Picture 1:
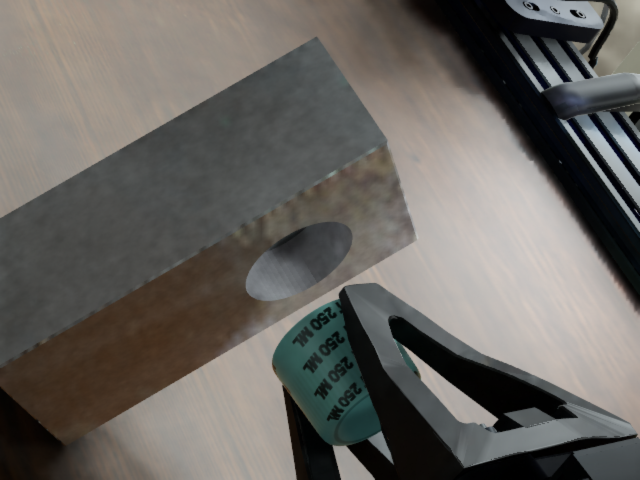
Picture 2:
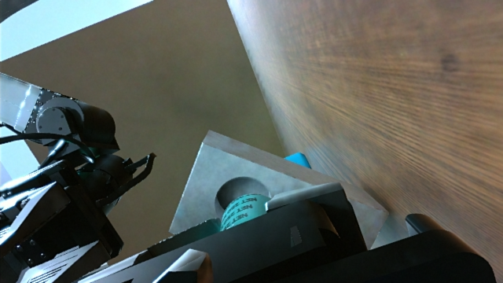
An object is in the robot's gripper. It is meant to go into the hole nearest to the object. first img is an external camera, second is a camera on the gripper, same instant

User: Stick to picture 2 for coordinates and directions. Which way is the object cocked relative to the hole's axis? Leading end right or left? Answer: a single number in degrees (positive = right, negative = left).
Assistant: 4
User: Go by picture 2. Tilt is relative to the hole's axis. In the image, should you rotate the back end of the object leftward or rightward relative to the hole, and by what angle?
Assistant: Rightward, 4°
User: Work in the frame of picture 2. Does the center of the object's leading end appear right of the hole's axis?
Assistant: Yes
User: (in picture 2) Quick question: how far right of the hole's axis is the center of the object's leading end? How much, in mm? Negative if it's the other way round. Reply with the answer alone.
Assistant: 5.3
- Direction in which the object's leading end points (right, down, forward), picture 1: [-0.52, -0.71, 0.48]
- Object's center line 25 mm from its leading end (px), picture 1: (369, 402)
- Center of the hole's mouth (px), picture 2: (243, 203)
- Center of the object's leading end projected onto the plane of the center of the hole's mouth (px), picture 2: (252, 204)
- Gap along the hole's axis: 22.1 mm
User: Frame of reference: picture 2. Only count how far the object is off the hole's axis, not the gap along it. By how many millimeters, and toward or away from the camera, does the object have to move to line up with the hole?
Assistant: 1.0 mm toward the camera.
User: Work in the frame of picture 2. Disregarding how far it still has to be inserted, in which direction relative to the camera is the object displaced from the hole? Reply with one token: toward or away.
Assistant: away
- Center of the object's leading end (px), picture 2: (254, 222)
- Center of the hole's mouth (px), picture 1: (299, 262)
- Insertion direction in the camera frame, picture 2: [-0.05, -0.21, 0.98]
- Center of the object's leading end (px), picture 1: (321, 333)
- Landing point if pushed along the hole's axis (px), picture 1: (284, 273)
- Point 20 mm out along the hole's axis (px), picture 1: (332, 316)
